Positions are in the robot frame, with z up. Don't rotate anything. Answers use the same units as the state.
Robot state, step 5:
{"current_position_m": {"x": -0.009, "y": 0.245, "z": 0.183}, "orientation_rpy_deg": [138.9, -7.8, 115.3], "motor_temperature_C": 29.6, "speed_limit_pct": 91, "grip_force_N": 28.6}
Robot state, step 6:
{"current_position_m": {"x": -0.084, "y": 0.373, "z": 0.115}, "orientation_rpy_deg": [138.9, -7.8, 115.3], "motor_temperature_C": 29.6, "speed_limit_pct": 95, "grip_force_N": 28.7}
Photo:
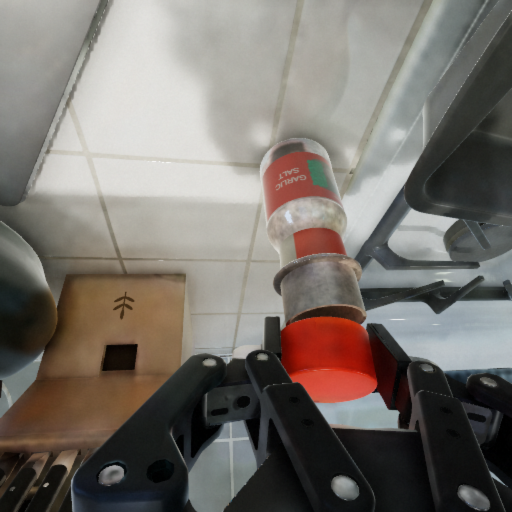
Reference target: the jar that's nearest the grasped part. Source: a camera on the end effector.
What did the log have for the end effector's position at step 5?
{"x": -0.009, "y": 0.245, "z": 0.183}

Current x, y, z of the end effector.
{"x": -0.084, "y": 0.373, "z": 0.115}

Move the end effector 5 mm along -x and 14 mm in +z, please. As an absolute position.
{"x": -0.089, "y": 0.373, "z": 0.129}
